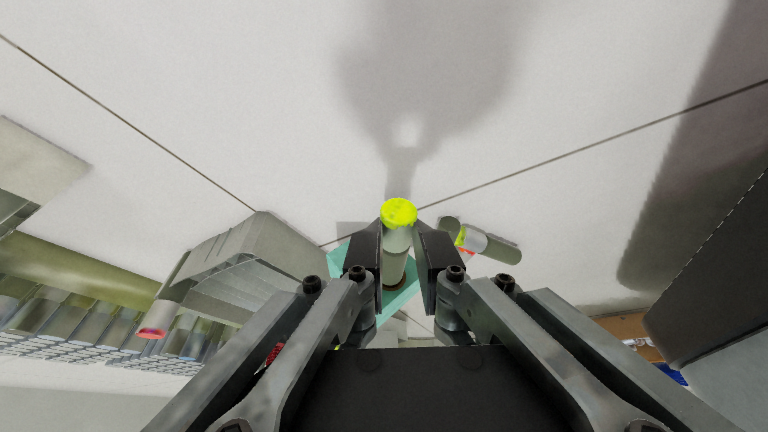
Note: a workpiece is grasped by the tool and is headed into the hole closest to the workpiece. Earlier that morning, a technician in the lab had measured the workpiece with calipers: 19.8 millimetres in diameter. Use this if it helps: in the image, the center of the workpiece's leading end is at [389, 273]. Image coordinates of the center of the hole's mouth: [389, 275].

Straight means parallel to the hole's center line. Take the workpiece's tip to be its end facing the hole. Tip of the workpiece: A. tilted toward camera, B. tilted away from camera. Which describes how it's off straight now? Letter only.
B

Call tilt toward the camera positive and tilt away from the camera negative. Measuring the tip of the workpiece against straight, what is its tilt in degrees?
-4°

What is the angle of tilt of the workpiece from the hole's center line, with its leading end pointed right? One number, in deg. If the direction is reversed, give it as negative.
1

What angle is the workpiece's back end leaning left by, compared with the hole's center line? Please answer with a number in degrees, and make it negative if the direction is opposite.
1
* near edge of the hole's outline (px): [387, 287]
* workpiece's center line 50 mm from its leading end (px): [394, 239]
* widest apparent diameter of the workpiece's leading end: 25 px
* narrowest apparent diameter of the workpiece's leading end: 23 px
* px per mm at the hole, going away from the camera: 1.2
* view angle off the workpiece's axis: 24°
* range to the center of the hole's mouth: 19.3 cm
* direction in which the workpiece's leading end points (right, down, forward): [-0.04, 0.61, 0.79]
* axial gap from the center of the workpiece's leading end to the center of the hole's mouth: 1.8 mm
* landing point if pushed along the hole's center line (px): [389, 275]
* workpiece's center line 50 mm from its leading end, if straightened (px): [397, 235]
